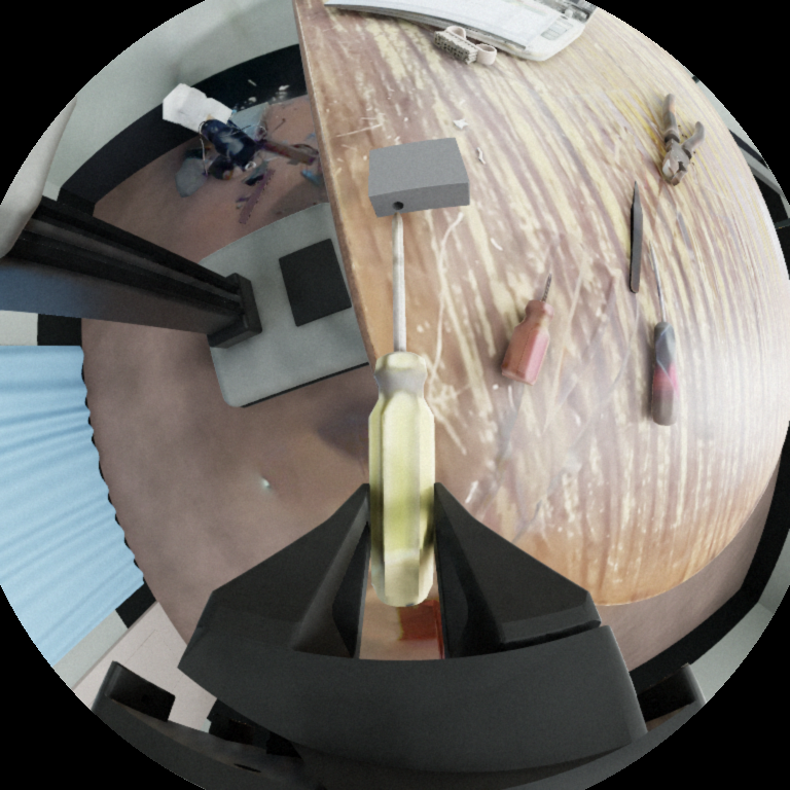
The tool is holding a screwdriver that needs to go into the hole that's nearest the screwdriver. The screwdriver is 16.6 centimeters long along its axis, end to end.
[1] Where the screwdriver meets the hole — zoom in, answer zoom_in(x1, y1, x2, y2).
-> zoom_in(320, 170, 430, 280)
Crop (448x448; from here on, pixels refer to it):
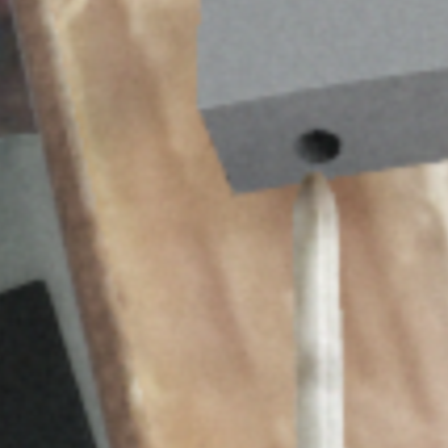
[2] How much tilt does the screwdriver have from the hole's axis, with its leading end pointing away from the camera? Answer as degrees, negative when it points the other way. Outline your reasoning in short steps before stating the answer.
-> Leading end at (313, 174)
30 mm back along its center line: (317, 387)
If it were straight, that would be at (325, 376)
The difference has a component of 11.9 px away from the camera
At about 5.61 px/mm, that's 11.9 / 5.61 = 2.1 mm
Its back end leans asin(2.1 / 30) = 4° that way, so its leading end points towards the camera
Answer: -4
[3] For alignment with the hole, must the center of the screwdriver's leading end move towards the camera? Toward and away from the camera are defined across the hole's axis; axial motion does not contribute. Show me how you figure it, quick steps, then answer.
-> Leading end at (313, 174), hole at (317, 146)
Gap along the axis ≈ 6.6 mm
Pushed straight in, it lands at (311, 137)
Its miss has a component of 9.9 px towards the camera
Scale that way ≈ 5.89 px/mm
Offset = 9.9 / 5.89 = 1.7 mm
Answer: no
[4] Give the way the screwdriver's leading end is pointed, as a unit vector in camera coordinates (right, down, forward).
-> [-0.01, -0.99, 0.12]
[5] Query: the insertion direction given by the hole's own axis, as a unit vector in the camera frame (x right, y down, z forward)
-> [-0.04, -0.98, 0.19]
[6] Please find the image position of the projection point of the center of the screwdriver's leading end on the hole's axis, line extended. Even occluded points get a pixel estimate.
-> (319, 184)
